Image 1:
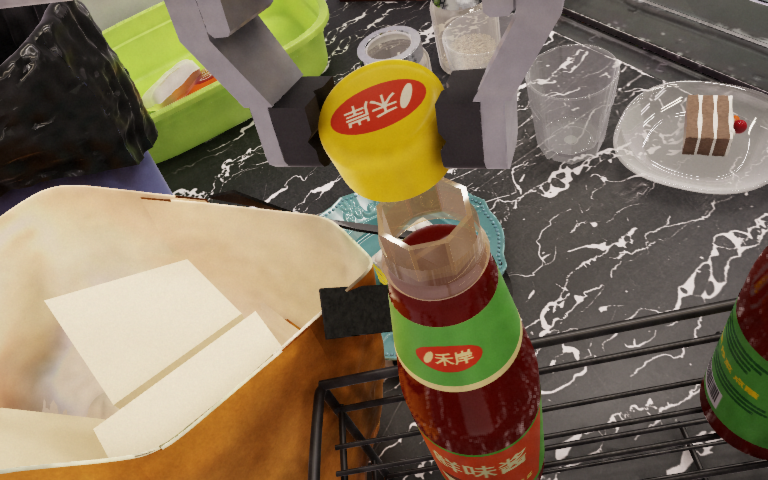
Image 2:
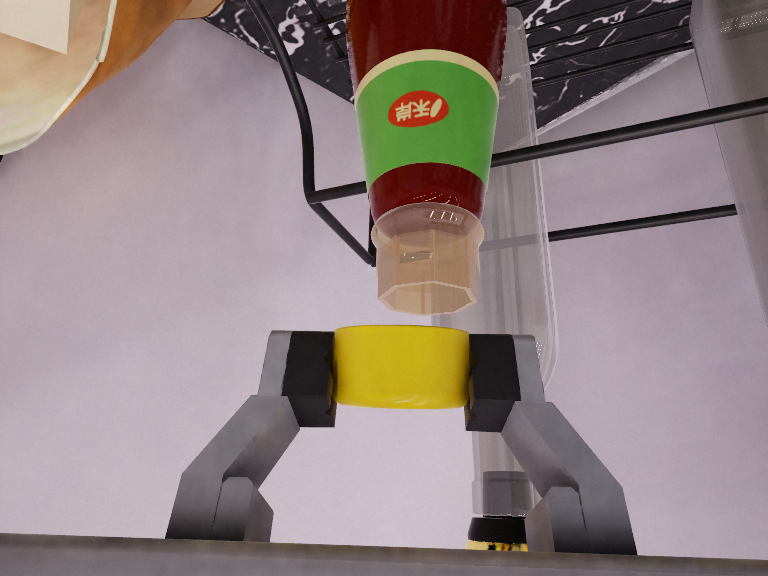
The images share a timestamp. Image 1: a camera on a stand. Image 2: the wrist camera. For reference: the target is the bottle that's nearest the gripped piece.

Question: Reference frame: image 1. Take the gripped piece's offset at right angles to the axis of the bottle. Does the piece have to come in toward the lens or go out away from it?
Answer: in

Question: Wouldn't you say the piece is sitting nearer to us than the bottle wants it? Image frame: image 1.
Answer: No

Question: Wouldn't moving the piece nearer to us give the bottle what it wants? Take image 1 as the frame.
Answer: Yes

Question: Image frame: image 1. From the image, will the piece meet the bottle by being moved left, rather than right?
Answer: No

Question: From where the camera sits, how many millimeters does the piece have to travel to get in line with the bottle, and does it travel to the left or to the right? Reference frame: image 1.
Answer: 1.9 mm, to the right

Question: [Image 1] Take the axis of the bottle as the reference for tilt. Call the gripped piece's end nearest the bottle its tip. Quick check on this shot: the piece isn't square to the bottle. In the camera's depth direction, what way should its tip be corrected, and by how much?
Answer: Toward the camera, 11°

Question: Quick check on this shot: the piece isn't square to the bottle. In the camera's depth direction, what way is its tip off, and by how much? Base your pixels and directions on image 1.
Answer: Away from the camera, 11°

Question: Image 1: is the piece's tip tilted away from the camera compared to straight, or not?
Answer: yes

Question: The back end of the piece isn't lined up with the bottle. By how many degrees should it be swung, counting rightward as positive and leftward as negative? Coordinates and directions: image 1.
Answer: +5°
